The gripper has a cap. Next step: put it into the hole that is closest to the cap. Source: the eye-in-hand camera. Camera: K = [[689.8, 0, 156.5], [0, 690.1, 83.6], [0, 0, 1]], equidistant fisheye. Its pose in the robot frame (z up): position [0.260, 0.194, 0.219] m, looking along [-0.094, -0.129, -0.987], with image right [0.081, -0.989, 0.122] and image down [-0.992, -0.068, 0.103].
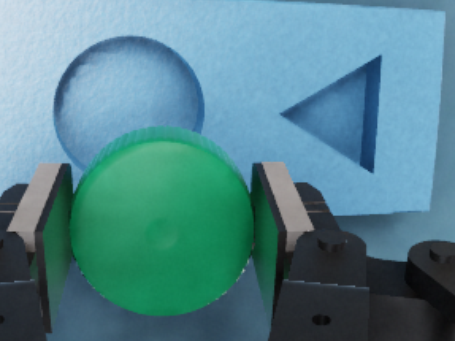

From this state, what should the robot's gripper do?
Tilt the cap's back end 7° right, pivoting on its leading end. Move the cap 5.0 mm left and 19.4 mm up in the image. Then slide it straight in.

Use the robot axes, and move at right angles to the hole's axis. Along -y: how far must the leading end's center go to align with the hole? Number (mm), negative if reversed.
-6.6

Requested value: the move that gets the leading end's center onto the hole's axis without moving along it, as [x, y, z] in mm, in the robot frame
[19.0, 6.6, 0.0]

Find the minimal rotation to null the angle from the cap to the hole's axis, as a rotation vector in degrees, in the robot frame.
[8, 0, 0]

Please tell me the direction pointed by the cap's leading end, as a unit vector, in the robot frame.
[0.00, -0.13, -0.99]

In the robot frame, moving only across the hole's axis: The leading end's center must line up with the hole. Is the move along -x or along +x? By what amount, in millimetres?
19.0 mm +x

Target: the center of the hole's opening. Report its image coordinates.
[129, 112]

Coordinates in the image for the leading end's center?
[162, 211]

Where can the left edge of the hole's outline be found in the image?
[52, 113]

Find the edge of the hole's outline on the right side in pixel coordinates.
[204, 110]

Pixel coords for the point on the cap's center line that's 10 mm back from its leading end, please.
[162, 223]

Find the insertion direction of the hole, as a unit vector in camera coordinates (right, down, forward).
[-0.12, -0.10, 0.99]

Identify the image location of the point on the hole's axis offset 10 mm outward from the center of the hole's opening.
[132, 117]

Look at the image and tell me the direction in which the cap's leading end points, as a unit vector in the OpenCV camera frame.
[0.01, -0.09, 1.00]

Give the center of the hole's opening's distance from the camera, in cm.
19.3 cm

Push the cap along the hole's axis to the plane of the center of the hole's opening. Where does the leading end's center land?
[147, 179]
